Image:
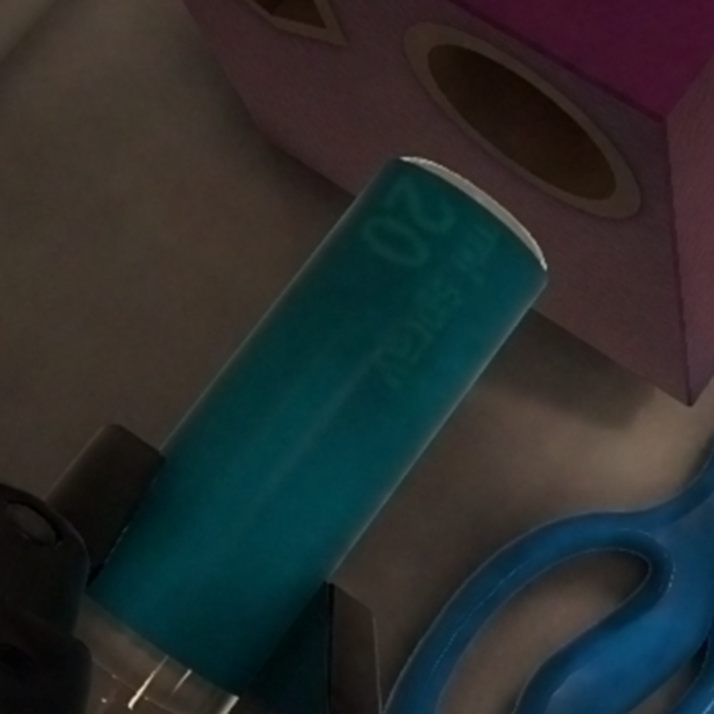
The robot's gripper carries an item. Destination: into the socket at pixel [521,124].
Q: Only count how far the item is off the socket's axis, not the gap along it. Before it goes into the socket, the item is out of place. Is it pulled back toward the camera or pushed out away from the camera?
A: Pushed out
